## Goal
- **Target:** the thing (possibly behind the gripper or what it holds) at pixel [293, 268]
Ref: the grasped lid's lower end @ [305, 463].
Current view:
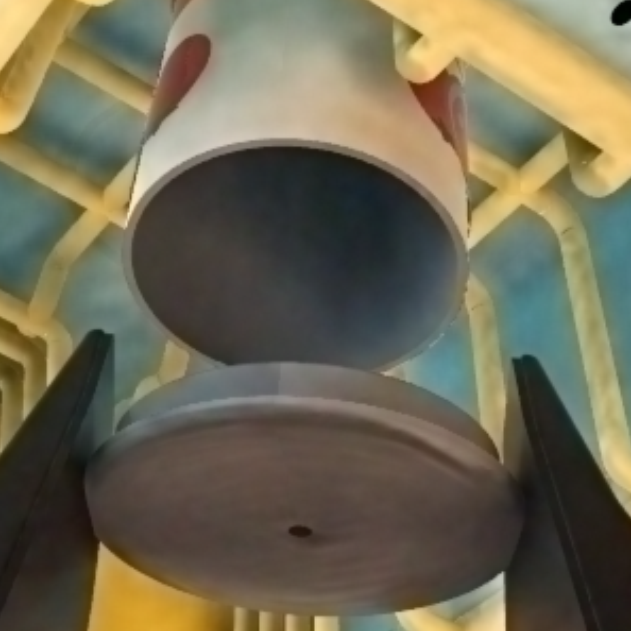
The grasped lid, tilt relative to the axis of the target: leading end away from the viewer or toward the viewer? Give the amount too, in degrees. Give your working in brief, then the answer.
If it were straight, the grasped lid would be seen about 52° from end-on
It's seen about 62° from end-on
Its tail end leans 62 - 52 = 10° away from the viewer, so its leading end points toward the viewer
=> toward, 10°

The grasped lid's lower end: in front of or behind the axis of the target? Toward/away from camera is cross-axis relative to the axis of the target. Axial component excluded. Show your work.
Leading end at [305, 463], target at [293, 268]
Gap along the axis ≈ 35.4 mm
Pushed straight in, it lands at [320, 231]
Its miss has a component of 38.8 px toward the viewer
Scale that way ≈ 5.7 px/mm
Offset = 38.8 / 5.7 = 6.8 mm
=> in front

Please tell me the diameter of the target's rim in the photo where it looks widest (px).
330 px

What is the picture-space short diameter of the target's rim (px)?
235 px

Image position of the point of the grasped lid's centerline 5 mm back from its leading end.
[302, 507]

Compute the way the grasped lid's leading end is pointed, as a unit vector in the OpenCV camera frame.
[0.08, -0.73, 0.68]

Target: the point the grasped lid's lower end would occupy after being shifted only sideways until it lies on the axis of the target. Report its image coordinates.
[274, 500]
